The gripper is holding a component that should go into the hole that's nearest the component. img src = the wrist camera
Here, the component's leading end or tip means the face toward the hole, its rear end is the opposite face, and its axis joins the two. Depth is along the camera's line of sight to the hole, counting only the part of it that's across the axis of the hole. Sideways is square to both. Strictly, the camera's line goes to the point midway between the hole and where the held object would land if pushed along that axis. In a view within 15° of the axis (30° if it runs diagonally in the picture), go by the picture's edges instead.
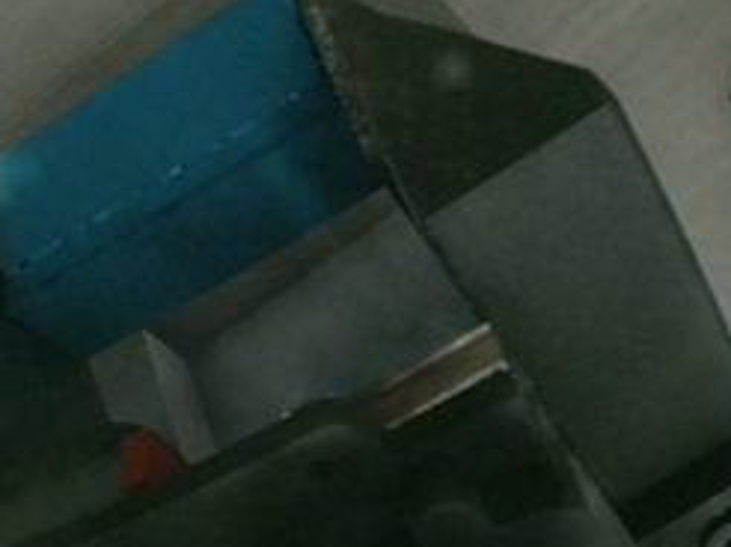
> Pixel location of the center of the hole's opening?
[317, 292]

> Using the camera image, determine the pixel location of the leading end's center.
[219, 202]

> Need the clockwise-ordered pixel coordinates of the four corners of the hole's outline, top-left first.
[142, 328], [433, 116], [528, 243], [188, 475]

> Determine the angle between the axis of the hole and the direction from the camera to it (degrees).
42

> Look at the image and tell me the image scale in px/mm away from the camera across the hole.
4.3

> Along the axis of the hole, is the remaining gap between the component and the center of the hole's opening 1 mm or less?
No

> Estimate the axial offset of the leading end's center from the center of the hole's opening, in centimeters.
1.9

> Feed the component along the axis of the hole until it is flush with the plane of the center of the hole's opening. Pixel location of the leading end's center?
[277, 256]

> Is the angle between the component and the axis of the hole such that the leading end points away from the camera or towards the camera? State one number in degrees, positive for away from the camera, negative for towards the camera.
4

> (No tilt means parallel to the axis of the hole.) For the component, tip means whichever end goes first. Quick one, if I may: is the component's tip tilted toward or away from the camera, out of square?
Away

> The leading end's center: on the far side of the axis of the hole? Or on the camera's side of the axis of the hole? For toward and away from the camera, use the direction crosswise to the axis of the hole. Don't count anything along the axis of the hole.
Far side

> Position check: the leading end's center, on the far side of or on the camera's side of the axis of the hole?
Far side

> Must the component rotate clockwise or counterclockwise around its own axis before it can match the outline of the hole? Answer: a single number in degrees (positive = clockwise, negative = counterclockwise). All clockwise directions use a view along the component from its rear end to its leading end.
-6

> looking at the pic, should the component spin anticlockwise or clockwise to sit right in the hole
anticlockwise

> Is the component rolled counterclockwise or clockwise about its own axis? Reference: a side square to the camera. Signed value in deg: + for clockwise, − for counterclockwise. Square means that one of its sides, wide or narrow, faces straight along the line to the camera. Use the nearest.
21
